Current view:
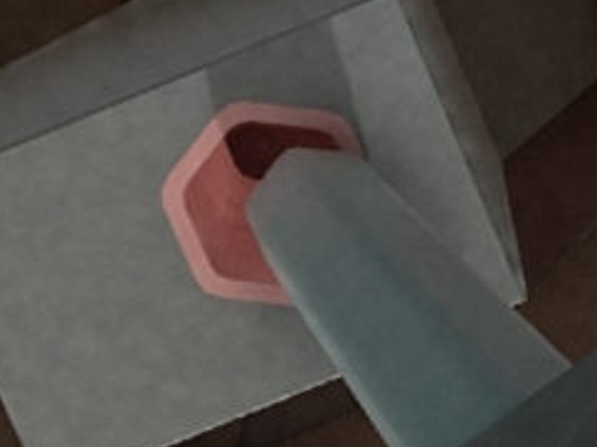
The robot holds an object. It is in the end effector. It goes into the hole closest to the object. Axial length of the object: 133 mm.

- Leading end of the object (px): (314, 212)
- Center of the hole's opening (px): (274, 204)
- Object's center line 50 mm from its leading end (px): (459, 387)
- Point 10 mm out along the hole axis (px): (267, 238)
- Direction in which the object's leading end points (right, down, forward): [-0.20, -0.16, 0.97]
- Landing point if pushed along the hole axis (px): (315, 207)
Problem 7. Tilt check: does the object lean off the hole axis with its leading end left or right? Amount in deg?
Left, 9 deg
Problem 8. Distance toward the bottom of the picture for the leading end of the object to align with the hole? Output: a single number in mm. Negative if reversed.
-0.2
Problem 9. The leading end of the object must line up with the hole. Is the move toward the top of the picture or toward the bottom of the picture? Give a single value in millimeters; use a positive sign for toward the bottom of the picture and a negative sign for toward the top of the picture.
-0.2
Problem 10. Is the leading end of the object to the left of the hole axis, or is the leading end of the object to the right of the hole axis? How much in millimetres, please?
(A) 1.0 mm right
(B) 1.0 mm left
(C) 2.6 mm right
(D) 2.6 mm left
C
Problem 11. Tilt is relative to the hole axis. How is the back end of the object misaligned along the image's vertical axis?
Tilted up
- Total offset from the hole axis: 2.6 mm
